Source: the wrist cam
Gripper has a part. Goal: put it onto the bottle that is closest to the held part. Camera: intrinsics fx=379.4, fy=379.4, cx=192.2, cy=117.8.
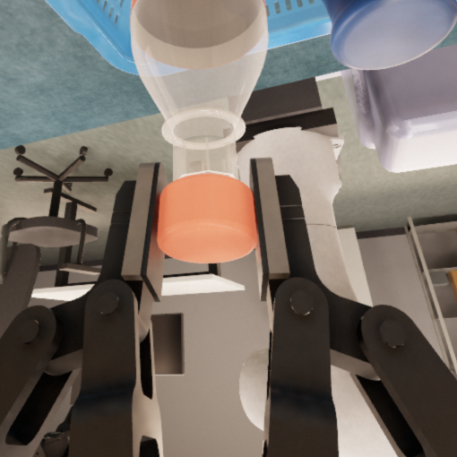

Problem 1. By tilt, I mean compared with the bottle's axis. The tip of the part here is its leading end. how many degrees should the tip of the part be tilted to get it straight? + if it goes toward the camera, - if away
+11°

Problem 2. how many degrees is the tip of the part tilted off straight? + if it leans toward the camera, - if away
-11°

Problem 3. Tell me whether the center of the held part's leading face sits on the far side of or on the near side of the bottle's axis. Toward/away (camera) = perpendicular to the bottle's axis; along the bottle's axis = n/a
Near side

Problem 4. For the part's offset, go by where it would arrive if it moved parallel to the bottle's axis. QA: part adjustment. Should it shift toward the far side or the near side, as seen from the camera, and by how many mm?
Far side, 15 mm
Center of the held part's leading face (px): (206, 195)
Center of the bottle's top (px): (206, 182)
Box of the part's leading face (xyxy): [160, 171, 252, 216]
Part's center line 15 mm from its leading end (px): (207, 241)
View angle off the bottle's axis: 70 deg
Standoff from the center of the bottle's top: 10 mm
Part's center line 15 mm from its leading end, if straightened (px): (208, 244)
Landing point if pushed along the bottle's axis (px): (204, 167)
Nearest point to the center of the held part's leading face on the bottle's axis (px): (207, 209)
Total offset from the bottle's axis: 15 mm
